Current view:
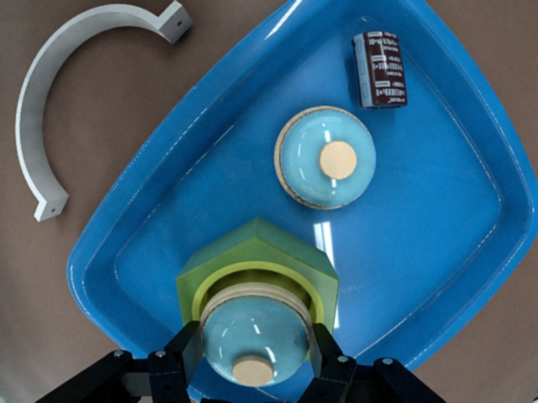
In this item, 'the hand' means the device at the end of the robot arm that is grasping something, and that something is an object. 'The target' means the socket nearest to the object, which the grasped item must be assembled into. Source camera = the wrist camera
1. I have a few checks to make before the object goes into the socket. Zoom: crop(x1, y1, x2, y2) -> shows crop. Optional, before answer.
crop(170, 183, 390, 403)
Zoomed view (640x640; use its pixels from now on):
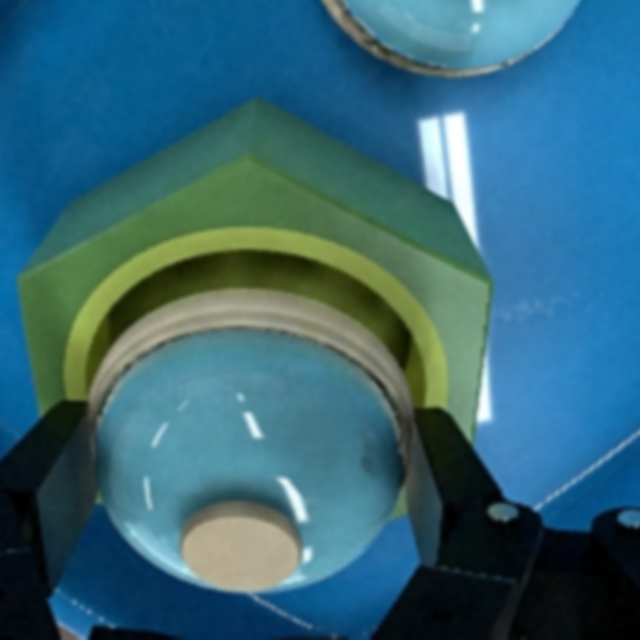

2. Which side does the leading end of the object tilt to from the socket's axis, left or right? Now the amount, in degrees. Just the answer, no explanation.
0°

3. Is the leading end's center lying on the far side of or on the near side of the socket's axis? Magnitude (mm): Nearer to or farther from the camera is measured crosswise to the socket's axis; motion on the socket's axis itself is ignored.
4.5 mm to the far side

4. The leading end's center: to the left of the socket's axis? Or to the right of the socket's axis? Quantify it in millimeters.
0.2 mm left

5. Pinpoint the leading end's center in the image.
[251, 423]

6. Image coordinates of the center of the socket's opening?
[254, 401]

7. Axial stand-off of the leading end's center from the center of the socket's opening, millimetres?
1.9 mm

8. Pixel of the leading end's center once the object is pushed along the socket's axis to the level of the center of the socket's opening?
[252, 417]
